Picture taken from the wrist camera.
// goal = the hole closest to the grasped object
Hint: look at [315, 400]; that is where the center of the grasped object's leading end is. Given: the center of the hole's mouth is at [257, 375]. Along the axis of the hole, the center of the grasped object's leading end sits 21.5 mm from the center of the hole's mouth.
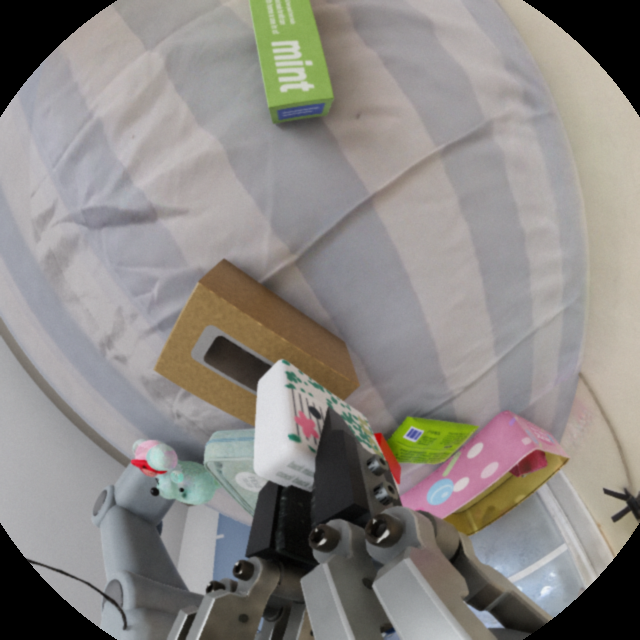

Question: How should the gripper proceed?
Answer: Swing the grasped object's rear end 3° left and 5° away from the camera, pivoting on its leading end. Turn it 6° counterclockwise, as seen from its rear end. Shift the grasped object 30 mm left and 3 mm away from the camera. Then guide it straight in.
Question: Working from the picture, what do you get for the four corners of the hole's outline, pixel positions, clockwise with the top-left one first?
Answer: [218, 333], [311, 388], [290, 409], [201, 360]
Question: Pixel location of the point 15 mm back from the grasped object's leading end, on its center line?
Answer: [320, 422]
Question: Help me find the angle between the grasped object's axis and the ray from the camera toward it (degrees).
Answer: 39°
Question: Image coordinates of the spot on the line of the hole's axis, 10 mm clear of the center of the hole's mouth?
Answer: [255, 387]
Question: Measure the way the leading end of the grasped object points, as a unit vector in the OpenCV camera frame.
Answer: [-0.16, -0.35, 0.92]
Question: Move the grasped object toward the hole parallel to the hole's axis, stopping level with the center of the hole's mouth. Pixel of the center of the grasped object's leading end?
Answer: [312, 373]
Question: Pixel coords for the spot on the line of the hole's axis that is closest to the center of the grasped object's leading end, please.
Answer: [252, 403]
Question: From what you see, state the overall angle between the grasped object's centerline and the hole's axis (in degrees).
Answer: 6°
